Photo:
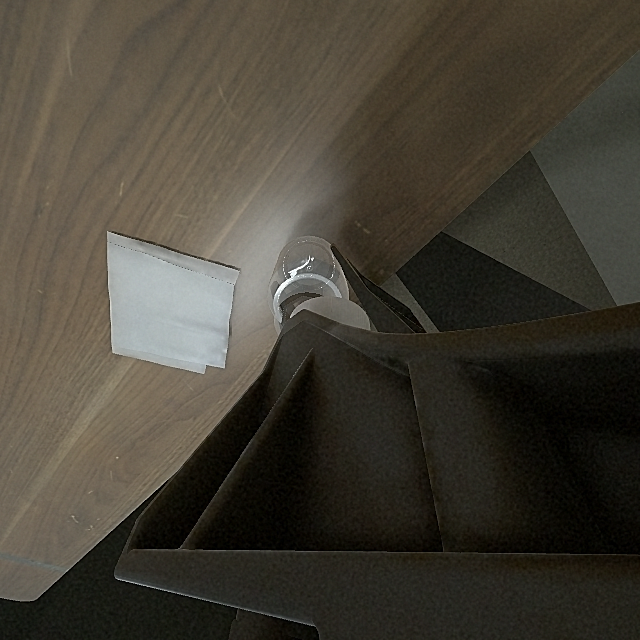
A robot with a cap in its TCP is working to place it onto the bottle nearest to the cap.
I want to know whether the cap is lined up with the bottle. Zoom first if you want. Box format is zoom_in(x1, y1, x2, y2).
zoom_in(240, 230, 390, 380)
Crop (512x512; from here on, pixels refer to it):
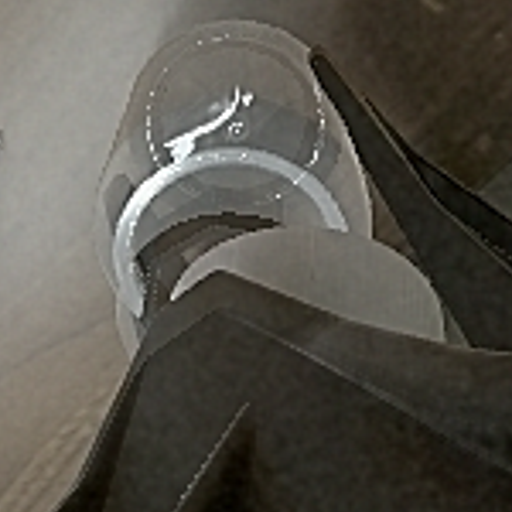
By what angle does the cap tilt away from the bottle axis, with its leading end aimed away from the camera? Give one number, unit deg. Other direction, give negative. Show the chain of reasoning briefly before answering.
Leading end at (304, 330)
10 mm back along its center line: (301, 387)
If it were straight, that would be at (308, 372)
The difference has a component of 15.9 px farther from the camera
At about 6.5 px/mm, that's 15.9 / 6.5 = 2.4 mm
Its back end leans asin(2.4 / 10) = 14° that way, so its leading end points closer to the camera
Answer: -14
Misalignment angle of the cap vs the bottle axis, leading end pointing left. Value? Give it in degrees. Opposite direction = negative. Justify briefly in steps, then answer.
Leading end at (304, 330)
10 mm back along its center line: (301, 387)
If it were straight, that would be at (308, 372)
The difference has a component of 7.1 px left
At about 7.91 px/mm, that's 7.1 / 7.91 = 0.9 mm
Its back end leans asin(0.9 / 10) = 5° that way, so its leading end points right
Answer: -5
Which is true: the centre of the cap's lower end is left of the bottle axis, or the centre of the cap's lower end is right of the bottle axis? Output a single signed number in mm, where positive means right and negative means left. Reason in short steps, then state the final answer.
Leading end at (304, 330), bottle at (230, 306)
Gap along the axis ≈ 7.1 mm
Pushed straight on, it lands at (301, 303)
Its miss has a component of 70.7 px right
Scale that way ≈ 7.06 px/mm
Offset = 70.7 / 7.06 = 10.0 mm
Answer: 10.0
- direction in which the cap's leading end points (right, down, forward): [0.06, -0.70, 0.71]
